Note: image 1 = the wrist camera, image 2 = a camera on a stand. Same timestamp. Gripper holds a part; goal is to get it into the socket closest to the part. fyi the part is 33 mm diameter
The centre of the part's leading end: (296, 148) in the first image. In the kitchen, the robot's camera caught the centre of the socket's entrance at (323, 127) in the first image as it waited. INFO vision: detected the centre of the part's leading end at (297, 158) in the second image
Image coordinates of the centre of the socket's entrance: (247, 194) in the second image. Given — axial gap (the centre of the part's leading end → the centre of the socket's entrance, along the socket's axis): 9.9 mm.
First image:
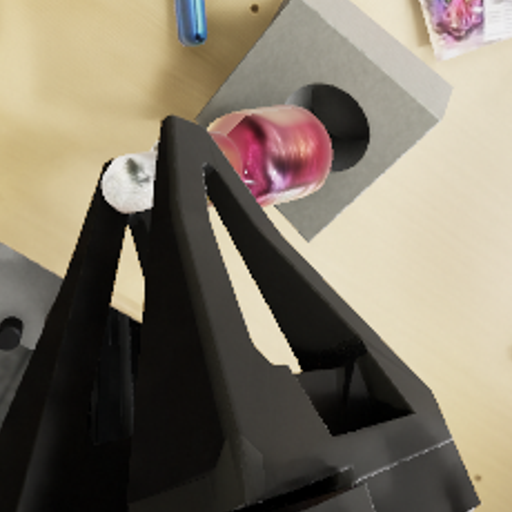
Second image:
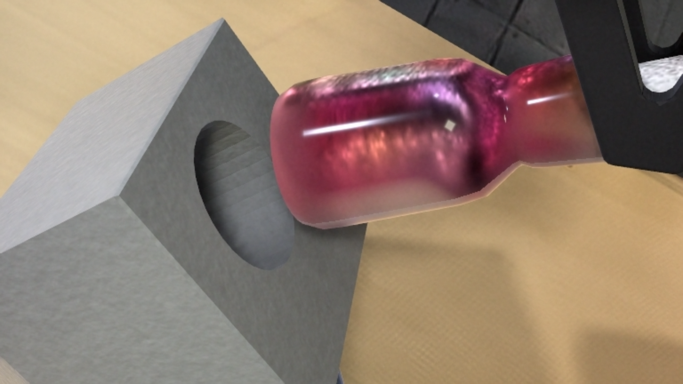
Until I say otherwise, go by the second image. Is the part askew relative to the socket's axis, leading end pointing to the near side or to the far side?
near side
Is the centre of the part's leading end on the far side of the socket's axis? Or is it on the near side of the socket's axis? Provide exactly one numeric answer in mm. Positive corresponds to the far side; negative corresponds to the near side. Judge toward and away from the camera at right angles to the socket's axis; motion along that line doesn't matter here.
9.6
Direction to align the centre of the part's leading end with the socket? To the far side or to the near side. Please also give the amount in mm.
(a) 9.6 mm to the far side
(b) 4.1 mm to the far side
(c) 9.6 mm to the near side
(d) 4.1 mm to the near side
c
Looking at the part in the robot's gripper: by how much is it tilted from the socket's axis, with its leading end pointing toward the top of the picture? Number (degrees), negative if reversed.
14
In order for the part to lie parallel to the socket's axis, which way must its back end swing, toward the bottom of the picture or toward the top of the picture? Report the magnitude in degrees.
up, 14°
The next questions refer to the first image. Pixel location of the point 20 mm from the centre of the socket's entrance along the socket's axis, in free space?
(306, 144)
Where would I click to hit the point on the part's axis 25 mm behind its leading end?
(260, 156)
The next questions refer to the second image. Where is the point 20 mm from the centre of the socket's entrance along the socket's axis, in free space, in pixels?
(323, 158)
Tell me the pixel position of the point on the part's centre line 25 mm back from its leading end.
(404, 139)
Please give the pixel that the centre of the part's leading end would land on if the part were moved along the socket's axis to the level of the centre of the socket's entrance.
(261, 175)
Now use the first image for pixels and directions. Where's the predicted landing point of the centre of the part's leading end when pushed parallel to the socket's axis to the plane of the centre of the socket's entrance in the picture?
(304, 140)
